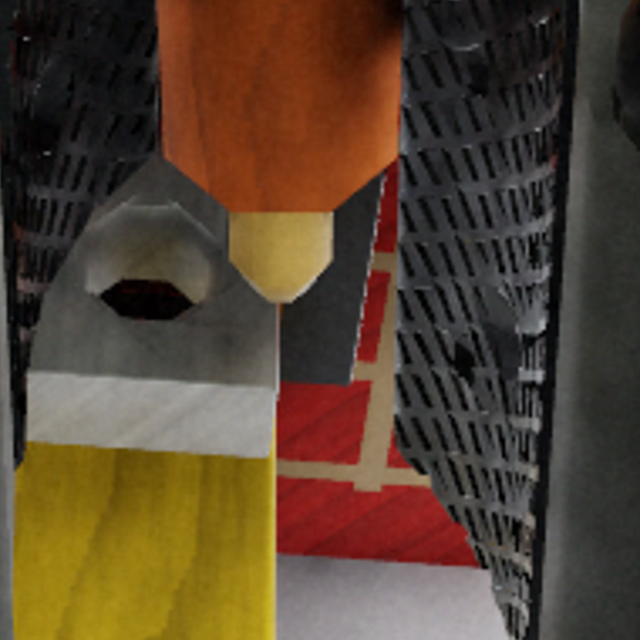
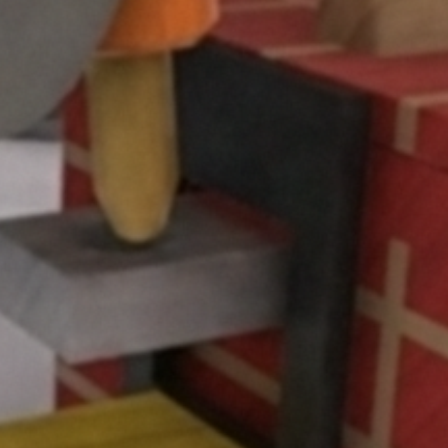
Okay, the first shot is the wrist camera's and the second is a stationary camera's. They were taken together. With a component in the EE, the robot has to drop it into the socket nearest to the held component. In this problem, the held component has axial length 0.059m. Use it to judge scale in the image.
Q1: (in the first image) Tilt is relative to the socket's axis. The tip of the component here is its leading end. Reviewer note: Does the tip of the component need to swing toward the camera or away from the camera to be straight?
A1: The tip needs to swing 5.1° toward the camera.
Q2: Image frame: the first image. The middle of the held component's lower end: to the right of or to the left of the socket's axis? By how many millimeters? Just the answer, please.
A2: 8.0 mm right
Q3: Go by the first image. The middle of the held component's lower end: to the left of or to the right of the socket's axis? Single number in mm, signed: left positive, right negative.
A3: -8.0
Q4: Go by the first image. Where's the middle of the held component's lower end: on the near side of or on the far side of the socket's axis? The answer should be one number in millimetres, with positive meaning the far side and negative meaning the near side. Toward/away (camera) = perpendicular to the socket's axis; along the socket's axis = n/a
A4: -2.5
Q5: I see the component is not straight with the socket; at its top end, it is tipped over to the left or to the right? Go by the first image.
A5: It is tipped to the left.
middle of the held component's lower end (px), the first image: (280, 281)
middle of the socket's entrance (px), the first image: (149, 263)
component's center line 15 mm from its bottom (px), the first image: (279, 129)
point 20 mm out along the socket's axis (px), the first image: (168, 38)
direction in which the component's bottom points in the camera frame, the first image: [0.06, 0.70, 0.71]
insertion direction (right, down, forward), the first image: [-0.03, 0.75, 0.66]
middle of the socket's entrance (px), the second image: (119, 234)
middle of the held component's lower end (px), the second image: (139, 234)
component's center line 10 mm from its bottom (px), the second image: (130, 107)
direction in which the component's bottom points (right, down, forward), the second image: [0.08, 0.95, 0.29]
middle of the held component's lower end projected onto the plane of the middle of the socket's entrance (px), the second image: (138, 268)
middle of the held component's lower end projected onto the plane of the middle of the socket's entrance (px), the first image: (276, 310)
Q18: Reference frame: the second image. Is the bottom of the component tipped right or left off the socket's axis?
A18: right
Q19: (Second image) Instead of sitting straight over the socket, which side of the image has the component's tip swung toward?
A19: Right
